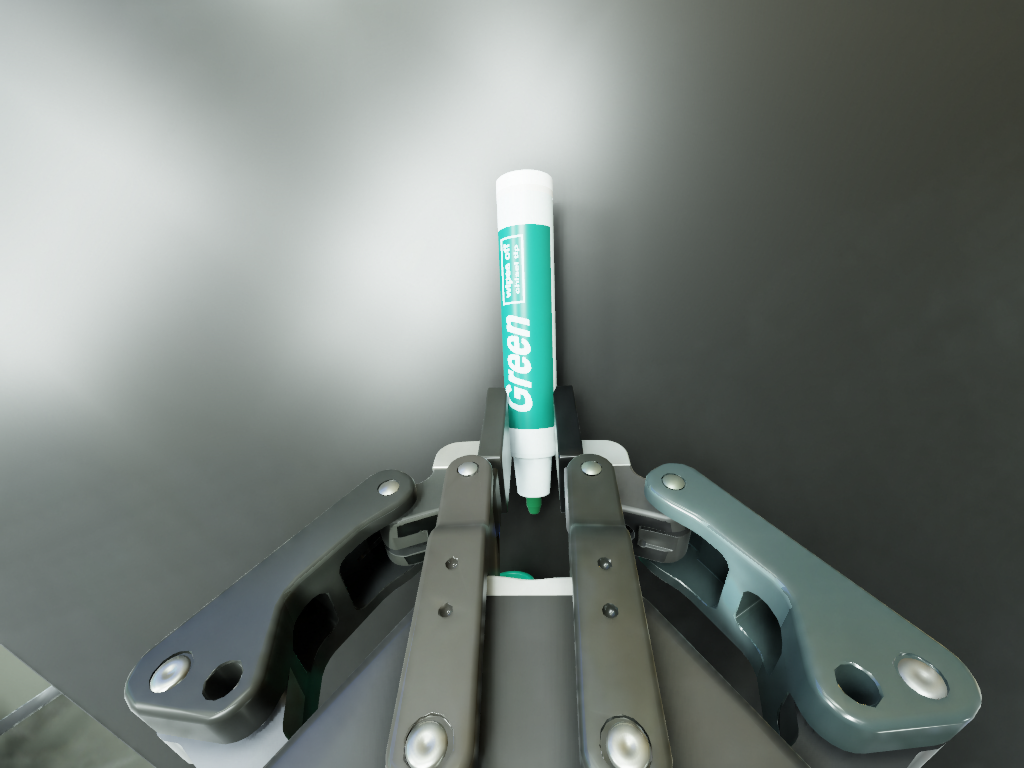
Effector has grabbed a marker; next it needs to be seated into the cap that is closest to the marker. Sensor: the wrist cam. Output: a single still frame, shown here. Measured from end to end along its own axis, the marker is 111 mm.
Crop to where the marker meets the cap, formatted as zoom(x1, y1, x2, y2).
zoom(420, 350, 710, 640)
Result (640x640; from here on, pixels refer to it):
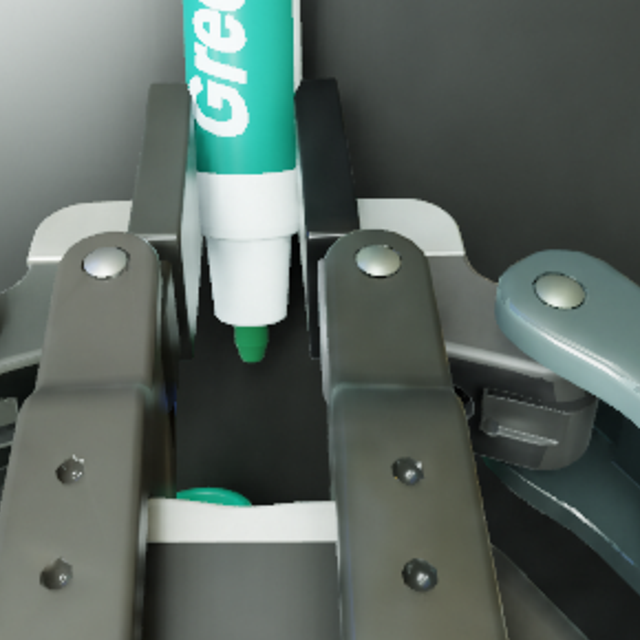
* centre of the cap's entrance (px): (202, 510)
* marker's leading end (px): (252, 360)
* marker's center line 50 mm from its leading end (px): (242, 39)
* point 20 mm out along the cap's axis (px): (196, 387)
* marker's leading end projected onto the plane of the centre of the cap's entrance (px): (259, 516)
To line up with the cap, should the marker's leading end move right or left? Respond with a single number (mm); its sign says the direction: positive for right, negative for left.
-9.1
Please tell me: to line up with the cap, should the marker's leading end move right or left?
left
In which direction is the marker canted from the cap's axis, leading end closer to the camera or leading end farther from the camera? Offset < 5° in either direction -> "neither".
neither
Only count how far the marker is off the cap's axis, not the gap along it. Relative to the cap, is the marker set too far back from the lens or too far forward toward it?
Too far forward toward the lens, 2.6 mm.
